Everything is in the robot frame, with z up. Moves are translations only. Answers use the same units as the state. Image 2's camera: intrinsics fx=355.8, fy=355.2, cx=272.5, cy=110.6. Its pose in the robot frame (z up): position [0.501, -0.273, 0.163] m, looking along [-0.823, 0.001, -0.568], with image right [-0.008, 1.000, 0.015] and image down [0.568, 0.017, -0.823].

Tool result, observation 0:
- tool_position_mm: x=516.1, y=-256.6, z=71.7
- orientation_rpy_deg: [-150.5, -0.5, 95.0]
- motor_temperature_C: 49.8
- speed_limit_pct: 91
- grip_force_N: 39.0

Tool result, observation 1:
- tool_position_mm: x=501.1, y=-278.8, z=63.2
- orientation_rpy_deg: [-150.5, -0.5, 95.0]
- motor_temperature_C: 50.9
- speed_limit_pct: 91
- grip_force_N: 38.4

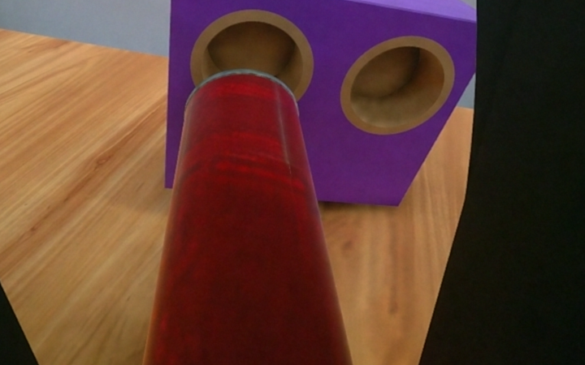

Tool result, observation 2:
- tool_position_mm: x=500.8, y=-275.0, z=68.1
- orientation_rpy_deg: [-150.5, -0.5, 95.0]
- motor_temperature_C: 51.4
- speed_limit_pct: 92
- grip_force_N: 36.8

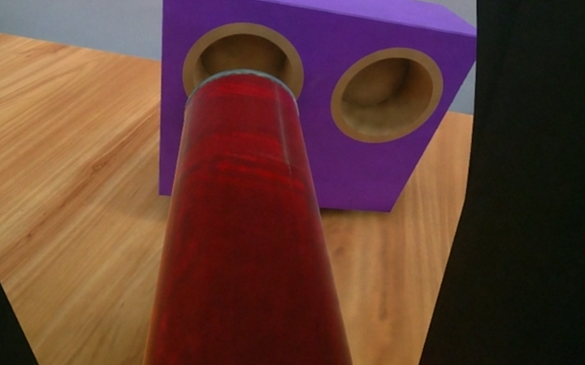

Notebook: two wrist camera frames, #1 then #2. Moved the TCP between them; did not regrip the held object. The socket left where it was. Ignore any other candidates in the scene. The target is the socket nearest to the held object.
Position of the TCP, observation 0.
x=516.1, y=-256.6, z=71.7

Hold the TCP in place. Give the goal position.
x=500.8, y=-275.0, z=68.1

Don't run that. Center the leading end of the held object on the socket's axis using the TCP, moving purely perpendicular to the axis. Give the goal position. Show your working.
Now at x=500.8, y=-275.0, z=68.1
Move by x=-0.1, y=0.7, z=0.9
x: 500.8 - 0.1 = 500.7
y: -275.0 + 0.7 = -274.3
z: 68.1 + 0.9 = 69.0
Answer: x=500.7, y=-274.3, z=69.0
